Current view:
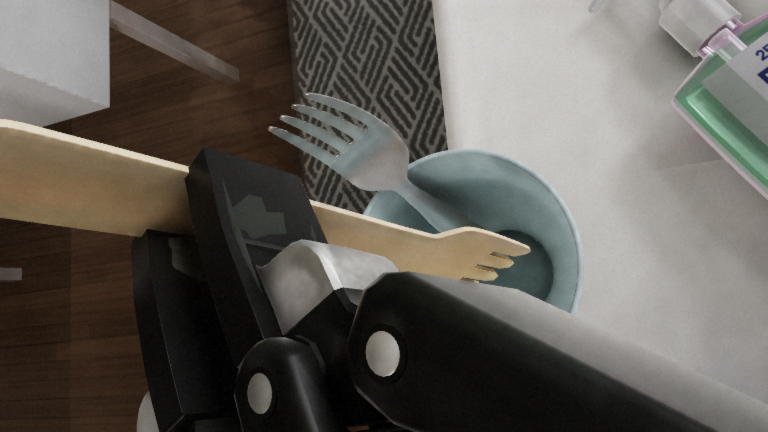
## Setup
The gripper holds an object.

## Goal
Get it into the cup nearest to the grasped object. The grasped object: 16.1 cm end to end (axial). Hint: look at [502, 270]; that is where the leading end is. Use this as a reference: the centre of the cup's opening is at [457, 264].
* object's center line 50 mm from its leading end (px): [421, 254]
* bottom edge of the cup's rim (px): [459, 381]
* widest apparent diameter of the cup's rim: 228 px
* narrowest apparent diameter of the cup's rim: 221 px

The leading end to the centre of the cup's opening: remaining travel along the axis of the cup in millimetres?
Can't tell exactly when looking along the axis: probably 0 to 15 mm. A side view would help.
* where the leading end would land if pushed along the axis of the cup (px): [504, 271]

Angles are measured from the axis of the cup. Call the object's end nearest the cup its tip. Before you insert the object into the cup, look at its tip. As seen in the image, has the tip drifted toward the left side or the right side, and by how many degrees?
The right side, 18 degrees

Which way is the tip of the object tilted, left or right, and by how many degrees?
Right, 18 degrees

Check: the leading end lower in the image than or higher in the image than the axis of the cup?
lower

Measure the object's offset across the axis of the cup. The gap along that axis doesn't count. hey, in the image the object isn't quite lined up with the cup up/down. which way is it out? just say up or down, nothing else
down

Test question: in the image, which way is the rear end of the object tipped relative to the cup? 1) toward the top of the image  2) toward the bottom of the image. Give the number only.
1

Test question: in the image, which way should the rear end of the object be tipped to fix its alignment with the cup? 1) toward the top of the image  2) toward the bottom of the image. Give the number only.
2
